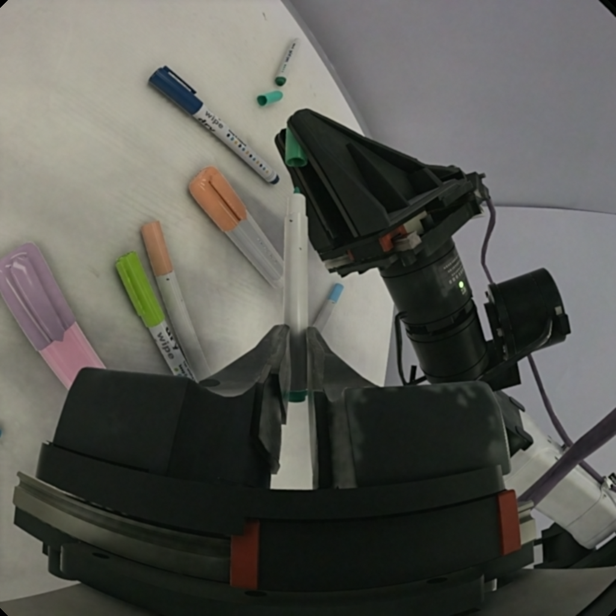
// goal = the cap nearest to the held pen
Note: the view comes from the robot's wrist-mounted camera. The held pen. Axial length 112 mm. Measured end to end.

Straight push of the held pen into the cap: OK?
Not yet. Swing the held pen's rear end 5° away from the viewer, pivoting on its leading end. Move the held pen 3.3 mm toward the viewer. Then guide it straight in.
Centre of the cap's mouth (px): (296, 162)
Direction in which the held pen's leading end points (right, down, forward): [0.00, -0.99, 0.11]
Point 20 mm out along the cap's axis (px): (295, 194)
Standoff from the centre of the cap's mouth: 14.3 mm
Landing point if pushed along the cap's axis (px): (296, 164)
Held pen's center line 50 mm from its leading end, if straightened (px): (296, 277)
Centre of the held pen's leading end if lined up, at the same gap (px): (296, 184)
